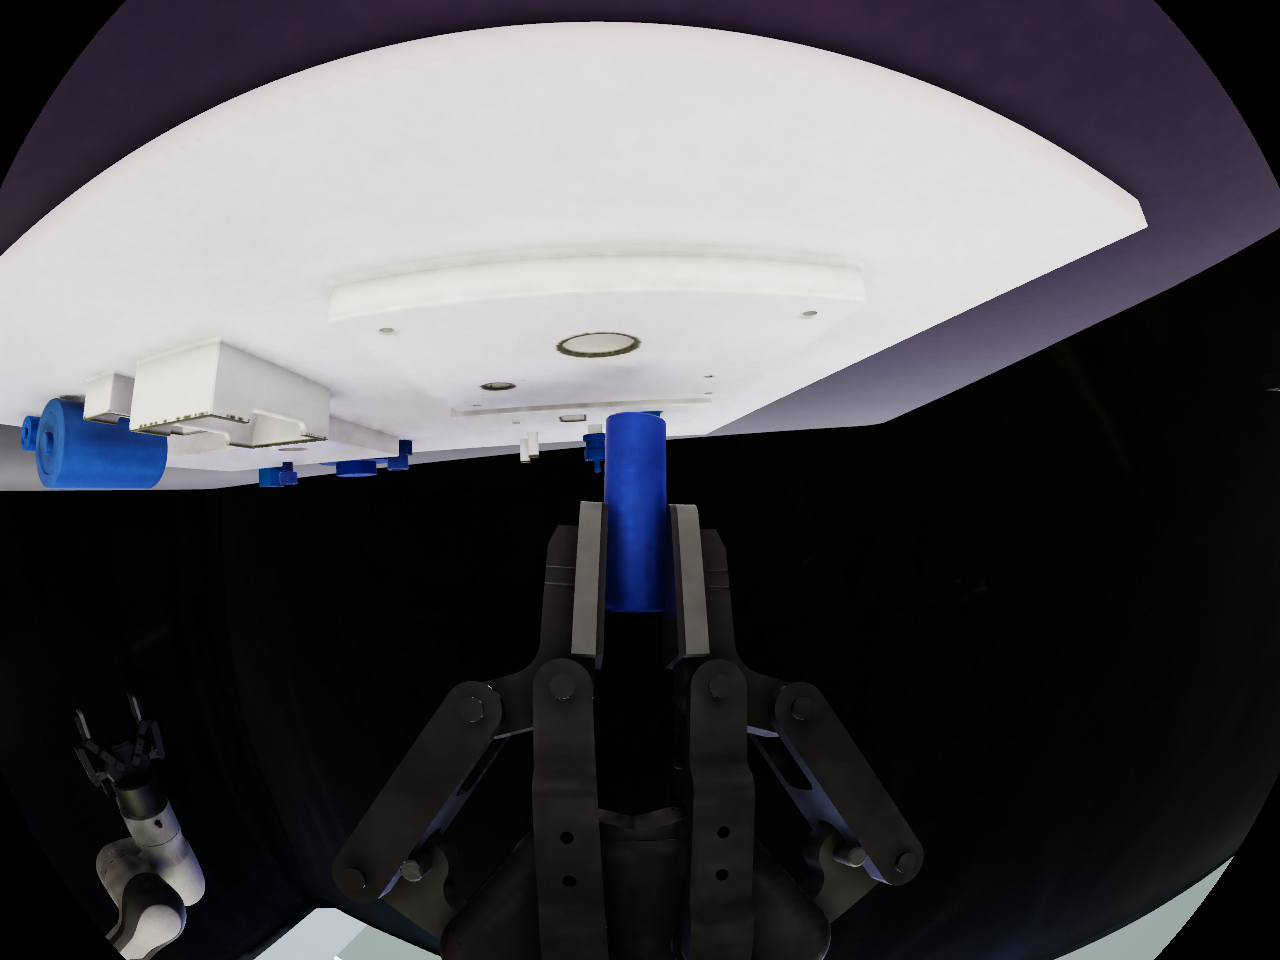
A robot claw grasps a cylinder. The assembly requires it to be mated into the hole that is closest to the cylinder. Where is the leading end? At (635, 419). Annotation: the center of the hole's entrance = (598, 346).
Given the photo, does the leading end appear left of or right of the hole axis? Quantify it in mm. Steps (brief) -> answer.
Leading end at (635, 419), hole at (598, 346)
Gap along the axis ≈ 17.5 mm
Pushed straight in, it lands at (631, 355)
Its miss has a component of 32.7 px right
Scale that way ≈ 3.9 px/mm
Offset = 32.7 / 3.9 = 8.4 mm
Answer: Right, 8.4 mm
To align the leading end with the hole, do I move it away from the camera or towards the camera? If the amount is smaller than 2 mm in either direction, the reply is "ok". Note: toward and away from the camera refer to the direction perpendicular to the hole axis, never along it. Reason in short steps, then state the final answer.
Leading end at (635, 419), hole at (598, 346)
Gap along the axis ≈ 17.5 mm
Pushed straight in, it lands at (631, 355)
Its miss has a component of 11.1 px away from the camera
Scale that way ≈ 1.09 px/mm
Offset = 11.1 / 1.09 = 10.2 mm
Answer: Towards
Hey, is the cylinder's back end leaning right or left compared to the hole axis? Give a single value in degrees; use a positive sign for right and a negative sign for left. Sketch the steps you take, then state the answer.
Leading end at (635, 419)
30 mm back along its center line: (634, 534)
If it were straight, that would be at (643, 533)
The difference has a component of 8.9 px left
At about 3.92 px/mm, that's 8.9 / 3.92 = 2.3 mm
Its back end leans asin(2.3 / 30) = 4° that way, so its leading end points right
Answer: -4
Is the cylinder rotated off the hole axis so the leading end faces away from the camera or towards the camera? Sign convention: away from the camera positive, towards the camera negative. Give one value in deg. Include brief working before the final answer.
If it were straight, the cylinder would be seen about 82° from end-on
It's seen about 73° from end-on
Its back end leans 82 - 73 = 9° towards the camera, so its leading end points away from the camera
Answer: 9
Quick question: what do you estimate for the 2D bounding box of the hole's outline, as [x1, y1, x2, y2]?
[562, 334, 634, 356]
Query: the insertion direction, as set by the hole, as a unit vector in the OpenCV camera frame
[-0.06, -1.00, 0.02]
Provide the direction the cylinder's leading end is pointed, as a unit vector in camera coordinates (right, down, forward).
[0.01, -0.98, 0.18]
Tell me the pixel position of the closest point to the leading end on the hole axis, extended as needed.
(602, 415)
